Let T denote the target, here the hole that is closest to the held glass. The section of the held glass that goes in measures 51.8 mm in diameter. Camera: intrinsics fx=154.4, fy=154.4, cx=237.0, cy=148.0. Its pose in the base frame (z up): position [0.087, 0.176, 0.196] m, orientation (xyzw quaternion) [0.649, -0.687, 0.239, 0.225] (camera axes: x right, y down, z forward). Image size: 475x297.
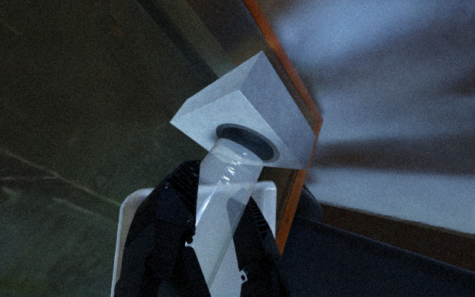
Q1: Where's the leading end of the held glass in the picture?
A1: x=241, y=151

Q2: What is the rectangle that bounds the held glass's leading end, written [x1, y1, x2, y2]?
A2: [219, 136, 264, 165]

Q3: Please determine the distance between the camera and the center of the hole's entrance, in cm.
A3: 14.6 cm

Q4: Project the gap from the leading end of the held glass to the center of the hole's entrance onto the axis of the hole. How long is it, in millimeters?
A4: 6 mm

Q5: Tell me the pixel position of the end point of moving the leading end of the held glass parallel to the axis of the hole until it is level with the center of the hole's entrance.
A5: x=243, y=146

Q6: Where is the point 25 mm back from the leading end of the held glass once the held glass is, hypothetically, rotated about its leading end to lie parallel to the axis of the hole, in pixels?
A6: x=229, y=175

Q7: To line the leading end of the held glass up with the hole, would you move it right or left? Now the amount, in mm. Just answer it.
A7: 2 mm right

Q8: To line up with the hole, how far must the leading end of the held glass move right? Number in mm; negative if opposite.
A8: 2

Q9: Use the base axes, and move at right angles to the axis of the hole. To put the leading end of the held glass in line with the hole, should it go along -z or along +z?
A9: +z

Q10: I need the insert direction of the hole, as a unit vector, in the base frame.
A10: [0.81, -0.59, 0.00]

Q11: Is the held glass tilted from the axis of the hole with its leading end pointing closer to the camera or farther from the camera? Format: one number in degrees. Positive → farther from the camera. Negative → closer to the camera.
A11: -9

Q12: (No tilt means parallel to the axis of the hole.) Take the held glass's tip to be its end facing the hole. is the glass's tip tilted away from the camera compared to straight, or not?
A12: no

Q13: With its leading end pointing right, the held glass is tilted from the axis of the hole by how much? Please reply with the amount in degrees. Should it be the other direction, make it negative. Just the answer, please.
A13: 4

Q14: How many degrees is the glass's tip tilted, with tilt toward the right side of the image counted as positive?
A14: 4°

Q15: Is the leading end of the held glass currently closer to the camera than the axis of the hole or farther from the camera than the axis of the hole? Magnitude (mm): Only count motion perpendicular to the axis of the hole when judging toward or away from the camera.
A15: Unclear from this view: probably between 2 mm closer and 8 mm farther. I'd look again from closer, or from another side.

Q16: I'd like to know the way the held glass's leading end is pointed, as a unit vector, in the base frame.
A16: [0.81, -0.57, 0.17]

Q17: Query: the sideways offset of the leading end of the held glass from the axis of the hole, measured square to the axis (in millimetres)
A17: 4
